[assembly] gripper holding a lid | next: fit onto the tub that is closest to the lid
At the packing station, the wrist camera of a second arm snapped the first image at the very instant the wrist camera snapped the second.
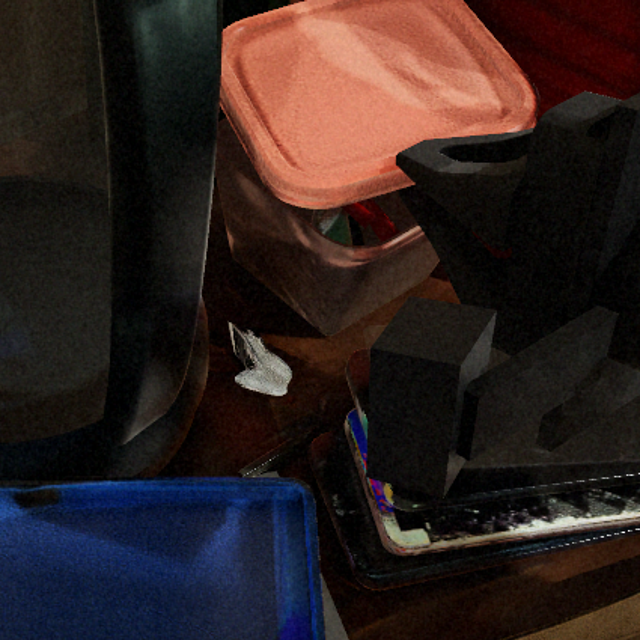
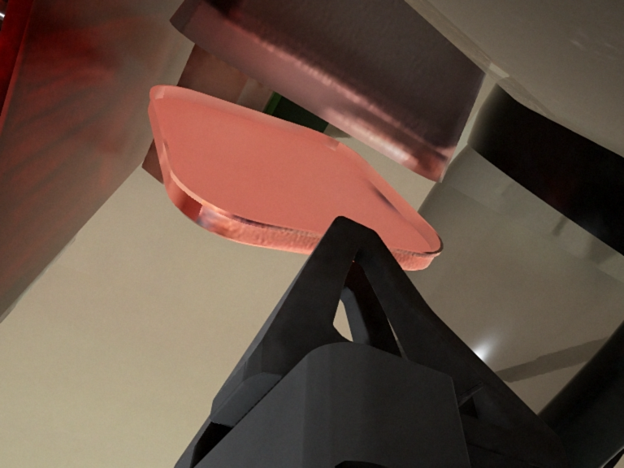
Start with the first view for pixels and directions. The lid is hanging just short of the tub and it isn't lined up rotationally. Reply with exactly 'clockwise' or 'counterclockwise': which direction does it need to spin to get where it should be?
counterclockwise
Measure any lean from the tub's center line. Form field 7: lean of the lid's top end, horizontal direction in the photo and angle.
Left, 4.8°
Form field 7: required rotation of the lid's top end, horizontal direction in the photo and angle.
Right, 4.8°
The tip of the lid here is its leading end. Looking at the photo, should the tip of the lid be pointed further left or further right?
It should be pointed further left.
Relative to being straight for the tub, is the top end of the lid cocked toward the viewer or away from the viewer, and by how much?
Toward the viewer, 4.0°
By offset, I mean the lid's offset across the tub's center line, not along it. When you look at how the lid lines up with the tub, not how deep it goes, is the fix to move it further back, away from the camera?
Yes
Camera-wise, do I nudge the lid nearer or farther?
farther
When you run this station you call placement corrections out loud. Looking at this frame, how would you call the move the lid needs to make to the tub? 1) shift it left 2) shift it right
2
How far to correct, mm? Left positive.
-1.5 mm
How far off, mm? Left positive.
1.5 mm
